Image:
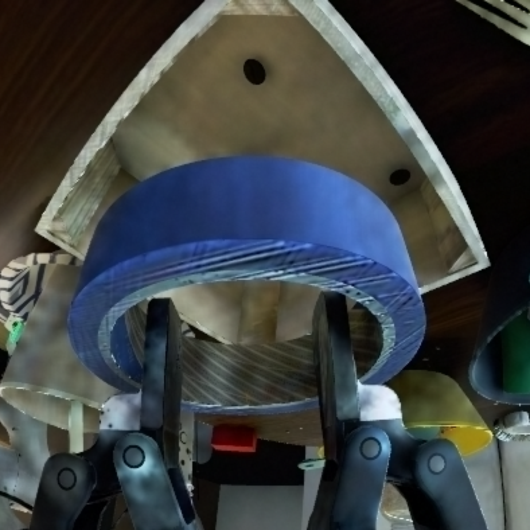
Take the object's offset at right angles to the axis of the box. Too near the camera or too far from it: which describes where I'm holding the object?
Too near the camera.

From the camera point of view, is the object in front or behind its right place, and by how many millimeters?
In front, 2.2 mm

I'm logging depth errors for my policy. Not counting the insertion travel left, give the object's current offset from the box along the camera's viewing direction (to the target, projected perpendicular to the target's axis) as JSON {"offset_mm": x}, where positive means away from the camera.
{"offset_mm": -2.2}

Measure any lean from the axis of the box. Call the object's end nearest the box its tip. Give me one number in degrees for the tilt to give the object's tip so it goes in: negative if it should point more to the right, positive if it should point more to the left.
-7°

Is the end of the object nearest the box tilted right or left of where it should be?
left

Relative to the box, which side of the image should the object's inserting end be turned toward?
Right

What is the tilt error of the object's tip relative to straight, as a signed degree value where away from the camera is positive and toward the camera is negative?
-2°

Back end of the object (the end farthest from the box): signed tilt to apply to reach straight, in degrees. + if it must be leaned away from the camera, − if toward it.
-2°
